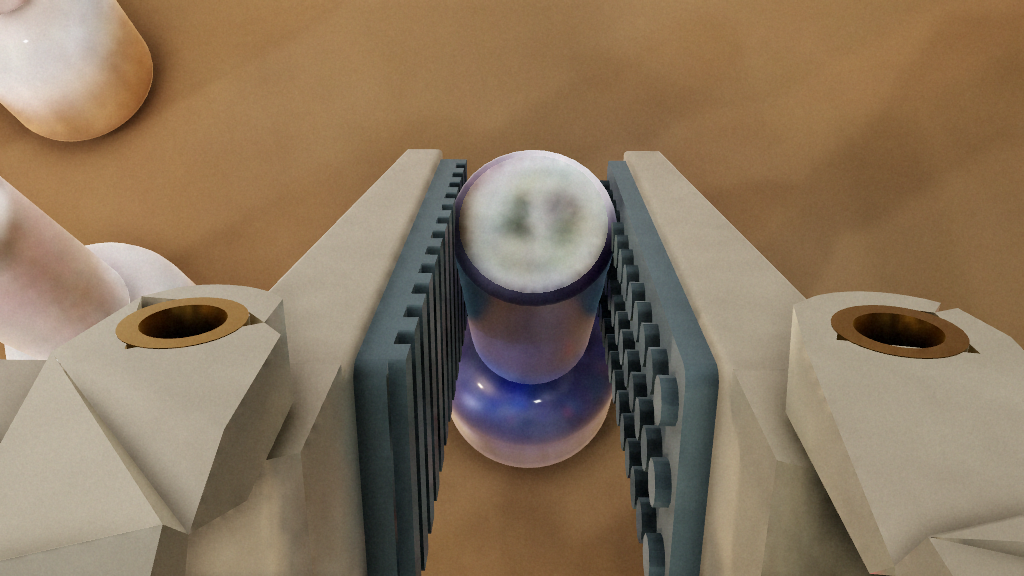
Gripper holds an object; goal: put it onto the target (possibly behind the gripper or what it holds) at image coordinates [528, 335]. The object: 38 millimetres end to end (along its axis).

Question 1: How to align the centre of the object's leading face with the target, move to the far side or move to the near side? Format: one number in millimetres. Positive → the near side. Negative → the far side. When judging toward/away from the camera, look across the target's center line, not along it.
-0.5

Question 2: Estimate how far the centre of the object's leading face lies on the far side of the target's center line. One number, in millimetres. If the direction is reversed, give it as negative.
-0.5

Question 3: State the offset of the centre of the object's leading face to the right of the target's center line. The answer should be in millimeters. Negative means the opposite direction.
0.3

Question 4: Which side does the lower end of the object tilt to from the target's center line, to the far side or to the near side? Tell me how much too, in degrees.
far side, 1°

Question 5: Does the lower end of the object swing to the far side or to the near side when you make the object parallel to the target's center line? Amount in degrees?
near side, 1°

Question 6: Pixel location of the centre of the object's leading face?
(530, 327)

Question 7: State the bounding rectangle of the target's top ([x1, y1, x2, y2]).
[466, 277, 590, 395]

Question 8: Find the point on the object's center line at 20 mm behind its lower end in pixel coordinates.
(531, 280)

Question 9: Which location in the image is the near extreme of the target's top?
(528, 396)

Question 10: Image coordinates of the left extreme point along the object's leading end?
(471, 327)

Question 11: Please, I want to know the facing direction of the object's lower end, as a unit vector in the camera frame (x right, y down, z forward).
[0.01, 0.32, 0.95]

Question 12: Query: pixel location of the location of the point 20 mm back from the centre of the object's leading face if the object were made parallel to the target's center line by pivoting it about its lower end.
(530, 277)

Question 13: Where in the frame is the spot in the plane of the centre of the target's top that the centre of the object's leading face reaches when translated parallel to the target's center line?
(530, 338)
